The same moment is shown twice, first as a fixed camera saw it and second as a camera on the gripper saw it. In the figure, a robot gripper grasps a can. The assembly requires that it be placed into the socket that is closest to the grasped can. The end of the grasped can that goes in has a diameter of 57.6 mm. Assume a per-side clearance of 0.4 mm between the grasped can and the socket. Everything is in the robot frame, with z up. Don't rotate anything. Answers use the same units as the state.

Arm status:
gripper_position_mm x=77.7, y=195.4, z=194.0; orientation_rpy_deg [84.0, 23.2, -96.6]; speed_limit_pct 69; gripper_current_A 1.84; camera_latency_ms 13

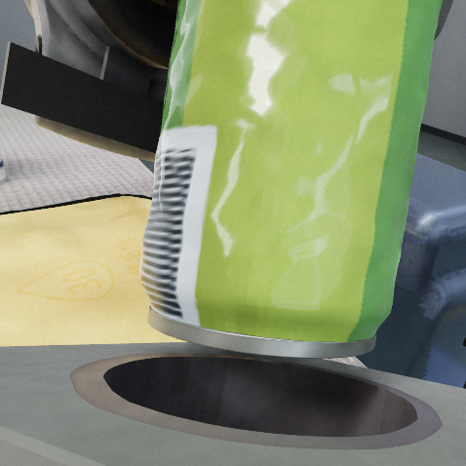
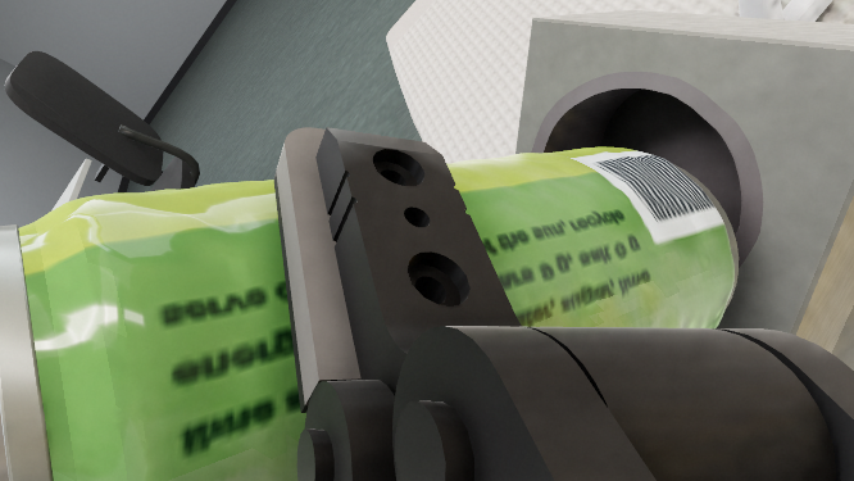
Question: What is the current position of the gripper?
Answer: x=77.7, y=195.4, z=194.0
